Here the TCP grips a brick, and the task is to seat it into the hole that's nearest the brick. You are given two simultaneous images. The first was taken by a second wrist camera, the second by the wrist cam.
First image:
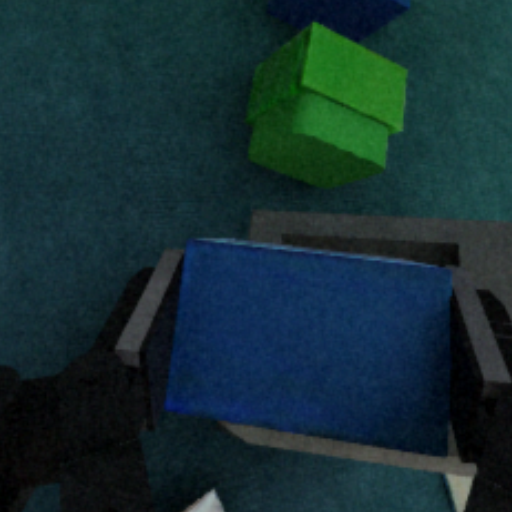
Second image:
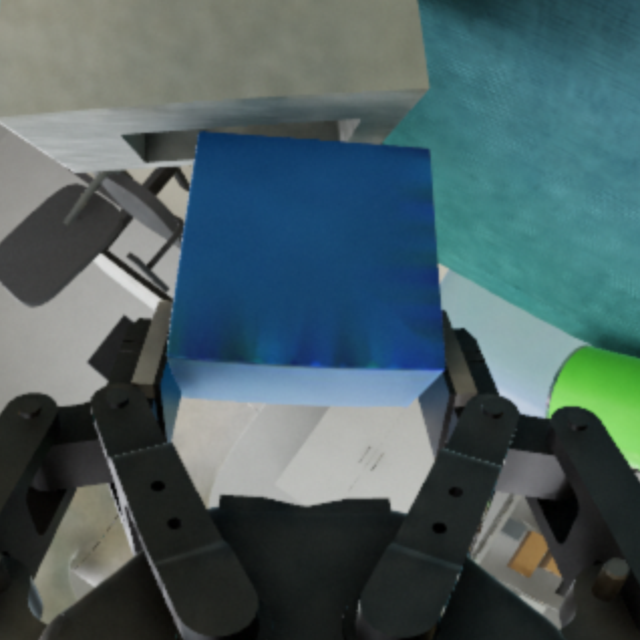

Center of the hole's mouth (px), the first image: (364, 293)
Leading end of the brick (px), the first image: (306, 305)
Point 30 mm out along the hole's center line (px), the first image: (362, 260)
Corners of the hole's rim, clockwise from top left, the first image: (280, 233), (458, 243), (469, 368), (265, 346)
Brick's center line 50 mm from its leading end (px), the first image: (305, 329)
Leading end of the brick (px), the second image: (309, 177)
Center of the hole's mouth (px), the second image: (242, 142)
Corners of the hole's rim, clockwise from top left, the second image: (119, 134), (362, 118), (342, 149), (145, 162)
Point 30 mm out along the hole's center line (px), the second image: (249, 239)
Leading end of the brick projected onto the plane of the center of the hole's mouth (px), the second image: (305, 130)
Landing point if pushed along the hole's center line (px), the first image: (310, 318)

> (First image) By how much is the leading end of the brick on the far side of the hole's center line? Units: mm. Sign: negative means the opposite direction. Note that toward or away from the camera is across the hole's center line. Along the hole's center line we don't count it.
-5.7

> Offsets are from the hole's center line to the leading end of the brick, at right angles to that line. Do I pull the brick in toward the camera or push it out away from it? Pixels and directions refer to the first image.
Push it out away from the camera, 5.7 mm.

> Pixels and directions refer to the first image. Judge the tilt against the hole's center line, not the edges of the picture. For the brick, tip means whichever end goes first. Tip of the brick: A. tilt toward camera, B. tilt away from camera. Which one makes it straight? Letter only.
A

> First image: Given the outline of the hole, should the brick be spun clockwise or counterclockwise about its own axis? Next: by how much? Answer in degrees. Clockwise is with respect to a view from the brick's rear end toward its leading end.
Counterclockwise, 2°

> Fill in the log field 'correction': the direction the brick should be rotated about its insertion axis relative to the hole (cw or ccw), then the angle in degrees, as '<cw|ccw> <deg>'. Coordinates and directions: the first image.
ccw 2

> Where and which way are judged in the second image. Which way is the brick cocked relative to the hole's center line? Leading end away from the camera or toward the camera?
Away

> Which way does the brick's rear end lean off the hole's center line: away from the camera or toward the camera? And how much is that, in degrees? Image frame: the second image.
Toward, 24°
